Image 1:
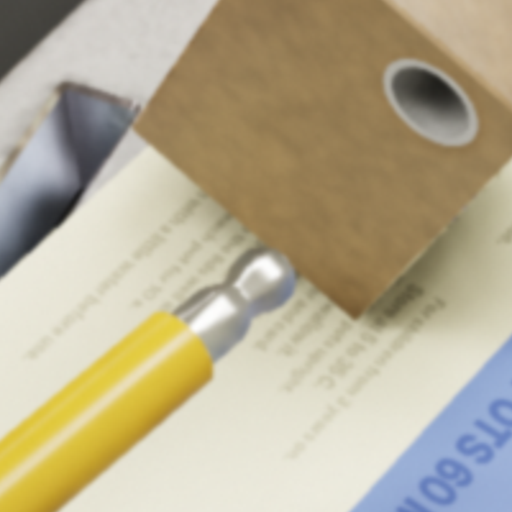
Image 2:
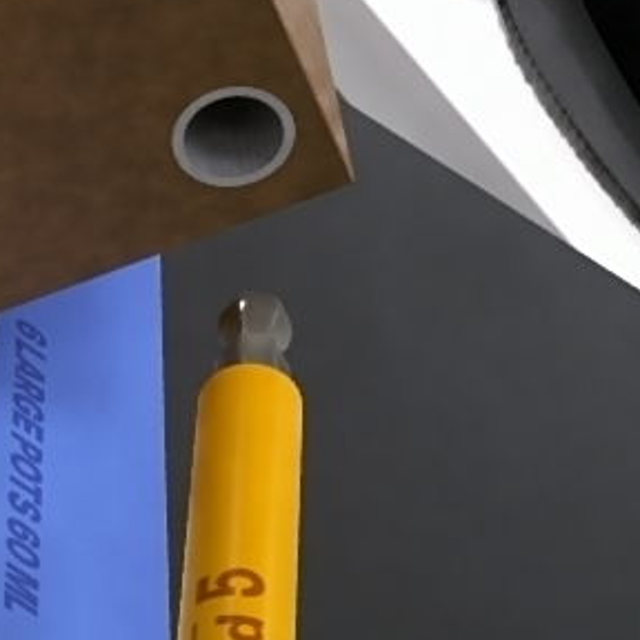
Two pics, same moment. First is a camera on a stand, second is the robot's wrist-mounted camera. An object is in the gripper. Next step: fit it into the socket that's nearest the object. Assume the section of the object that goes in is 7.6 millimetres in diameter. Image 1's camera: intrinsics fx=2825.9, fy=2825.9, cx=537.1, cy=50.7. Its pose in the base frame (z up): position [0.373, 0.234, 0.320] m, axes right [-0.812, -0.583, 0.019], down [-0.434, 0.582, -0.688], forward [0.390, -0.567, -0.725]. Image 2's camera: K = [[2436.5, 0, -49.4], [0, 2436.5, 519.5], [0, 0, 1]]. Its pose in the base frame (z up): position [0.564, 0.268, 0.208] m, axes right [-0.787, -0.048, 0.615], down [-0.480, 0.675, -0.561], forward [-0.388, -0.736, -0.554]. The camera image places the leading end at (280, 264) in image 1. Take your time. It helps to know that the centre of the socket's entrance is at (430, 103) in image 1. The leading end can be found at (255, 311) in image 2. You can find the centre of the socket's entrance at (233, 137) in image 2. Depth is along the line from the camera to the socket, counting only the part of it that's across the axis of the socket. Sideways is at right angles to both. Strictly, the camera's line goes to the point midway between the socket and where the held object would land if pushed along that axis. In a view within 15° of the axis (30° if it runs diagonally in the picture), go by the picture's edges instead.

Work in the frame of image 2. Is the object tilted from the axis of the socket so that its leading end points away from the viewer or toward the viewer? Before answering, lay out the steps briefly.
If it were straight, the object would be seen about 41° from end-on
It's seen about 35° from end-on
Its back end leans 41 - 35 = 6° toward the viewer, so its leading end points away from the viewer
=> away

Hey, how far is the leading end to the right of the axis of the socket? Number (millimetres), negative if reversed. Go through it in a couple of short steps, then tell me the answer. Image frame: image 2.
Leading end at (255, 311), socket at (233, 137)
Gap along the axis ≈ 23.1 mm
Pushed straight in, it lands at (227, 132)
Its miss has a component of 5.6 px to the left
Scale that way ≈ 12.01 px/mm
Offset = 5.6 / 12.01 = 0.5 mm
=> -0.5

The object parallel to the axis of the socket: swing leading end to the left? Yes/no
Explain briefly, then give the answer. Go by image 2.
Leading end at (255, 311)
30 mm back along its center line: (239, 564)
If it were straight, that would be at (301, 596)
The difference has a component of 55.5 px to the left
At about 14.75 px/mm, that's 55.5 / 14.75 = 3.8 mm
Its back end leans asin(3.8 / 30) = 7° that way, so its leading end points to the right
=> yes
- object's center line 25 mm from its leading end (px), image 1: (69, 441)
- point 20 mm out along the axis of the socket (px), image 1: (308, 244)
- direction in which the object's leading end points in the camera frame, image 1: [0.66, -0.55, 0.52]
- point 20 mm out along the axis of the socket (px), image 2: (258, 291)
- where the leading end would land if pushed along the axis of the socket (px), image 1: (423, 99)
